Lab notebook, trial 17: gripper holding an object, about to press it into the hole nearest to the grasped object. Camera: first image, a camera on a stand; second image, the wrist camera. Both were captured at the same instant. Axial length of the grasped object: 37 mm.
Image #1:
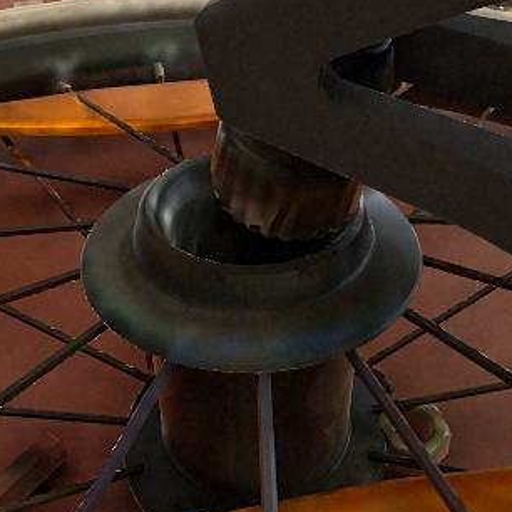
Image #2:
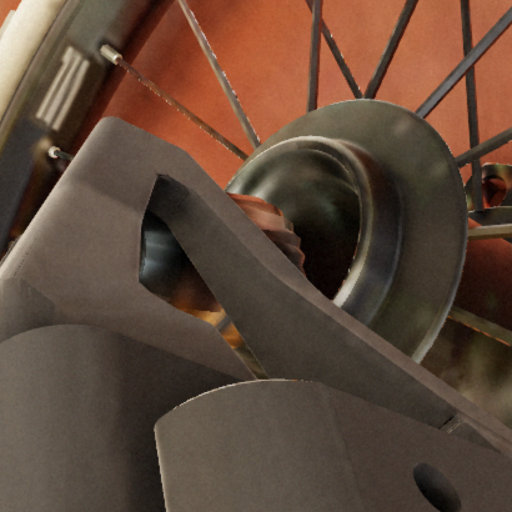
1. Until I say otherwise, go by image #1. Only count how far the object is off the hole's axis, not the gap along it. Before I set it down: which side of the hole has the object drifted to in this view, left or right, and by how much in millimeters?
Right, 4.9 millimeters
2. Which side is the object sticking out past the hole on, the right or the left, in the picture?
right
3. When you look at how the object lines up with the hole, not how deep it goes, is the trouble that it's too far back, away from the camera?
No
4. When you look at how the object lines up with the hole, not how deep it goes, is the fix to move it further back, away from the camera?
Yes
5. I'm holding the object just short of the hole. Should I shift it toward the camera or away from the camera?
I should shift it away from the camera.
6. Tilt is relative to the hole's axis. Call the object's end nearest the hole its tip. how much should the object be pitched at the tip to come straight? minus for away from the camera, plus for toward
+10°
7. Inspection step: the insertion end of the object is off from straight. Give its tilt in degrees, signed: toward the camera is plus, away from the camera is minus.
-10°
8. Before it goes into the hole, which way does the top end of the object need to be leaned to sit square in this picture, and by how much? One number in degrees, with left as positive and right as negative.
10°
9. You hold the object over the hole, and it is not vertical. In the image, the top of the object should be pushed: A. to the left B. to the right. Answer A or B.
A
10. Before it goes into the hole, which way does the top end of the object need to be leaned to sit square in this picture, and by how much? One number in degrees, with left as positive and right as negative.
10°
